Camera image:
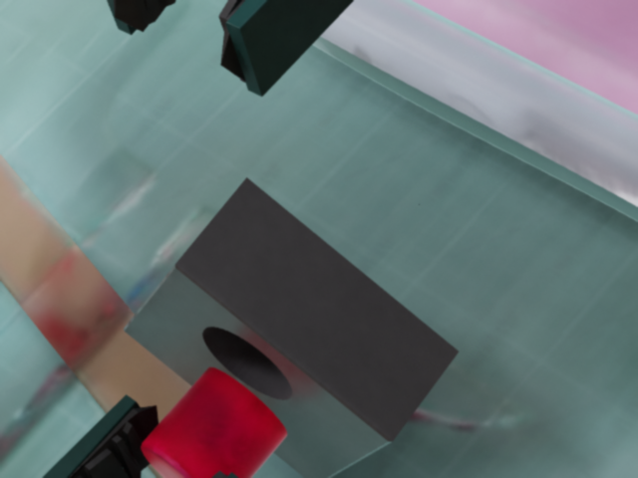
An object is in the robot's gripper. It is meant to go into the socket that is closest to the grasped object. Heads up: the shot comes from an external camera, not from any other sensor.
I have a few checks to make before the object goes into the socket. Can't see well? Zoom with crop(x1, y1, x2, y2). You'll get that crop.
crop(120, 218, 380, 478)
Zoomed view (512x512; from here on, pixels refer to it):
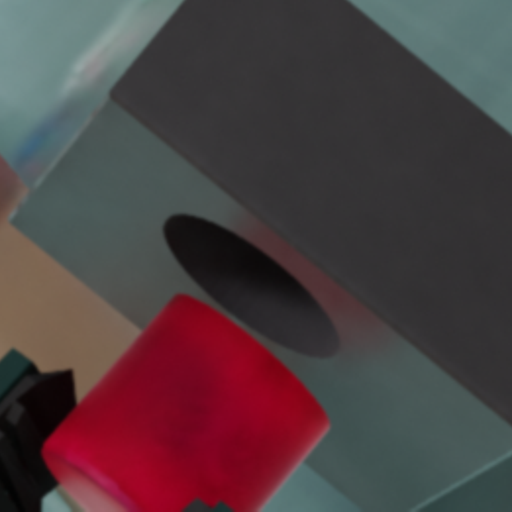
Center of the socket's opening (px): (250, 286)
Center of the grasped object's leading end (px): (251, 361)
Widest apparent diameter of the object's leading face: 205 px
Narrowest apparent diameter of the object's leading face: 40 px
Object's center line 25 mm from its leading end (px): (133, 497)
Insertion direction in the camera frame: [0.58, -0.73, 0.38]
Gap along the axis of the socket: 8.1 mm
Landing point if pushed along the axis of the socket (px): (286, 317)
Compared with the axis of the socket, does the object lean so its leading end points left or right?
Right
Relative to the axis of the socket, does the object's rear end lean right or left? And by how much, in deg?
Left, 3°
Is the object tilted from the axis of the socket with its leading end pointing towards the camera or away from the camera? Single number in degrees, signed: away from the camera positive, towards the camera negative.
-6
